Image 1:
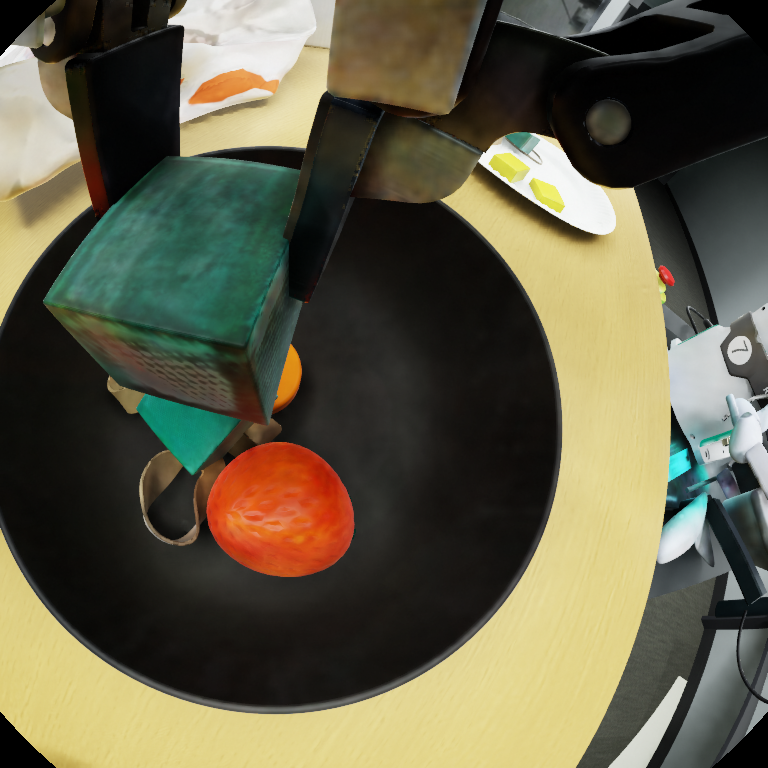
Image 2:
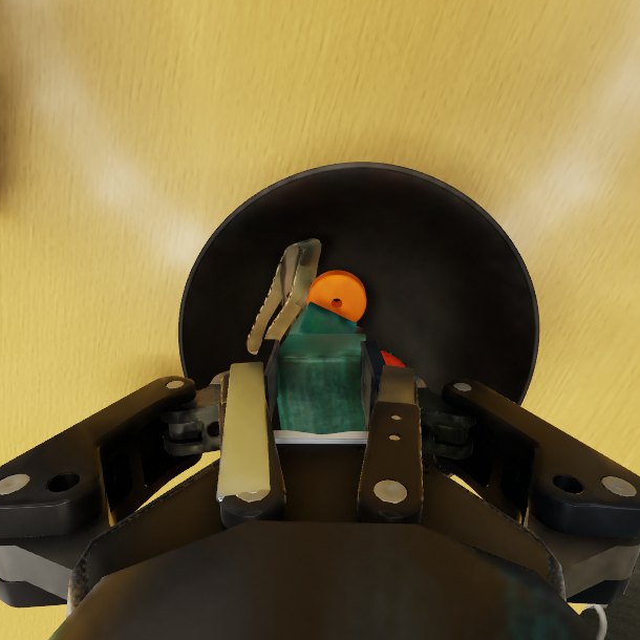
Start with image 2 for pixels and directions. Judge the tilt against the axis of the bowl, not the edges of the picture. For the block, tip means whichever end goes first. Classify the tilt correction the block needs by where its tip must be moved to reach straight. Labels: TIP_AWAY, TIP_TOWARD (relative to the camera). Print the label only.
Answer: TIP_TOWARD
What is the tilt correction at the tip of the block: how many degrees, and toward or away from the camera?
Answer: 2° toward the camera
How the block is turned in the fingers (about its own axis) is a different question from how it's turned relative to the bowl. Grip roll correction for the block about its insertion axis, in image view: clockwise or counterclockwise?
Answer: clockwise
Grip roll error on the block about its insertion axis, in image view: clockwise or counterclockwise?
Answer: counterclockwise
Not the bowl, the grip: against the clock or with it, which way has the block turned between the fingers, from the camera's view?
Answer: against
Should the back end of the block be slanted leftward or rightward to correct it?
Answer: It should be slanted rightward.
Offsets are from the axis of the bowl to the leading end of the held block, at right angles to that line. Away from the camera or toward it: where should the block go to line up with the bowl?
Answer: Toward it
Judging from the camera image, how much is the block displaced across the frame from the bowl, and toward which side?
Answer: 11.3 mm toward the left
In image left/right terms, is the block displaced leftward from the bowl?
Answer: Yes
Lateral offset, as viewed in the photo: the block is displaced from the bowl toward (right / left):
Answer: Left
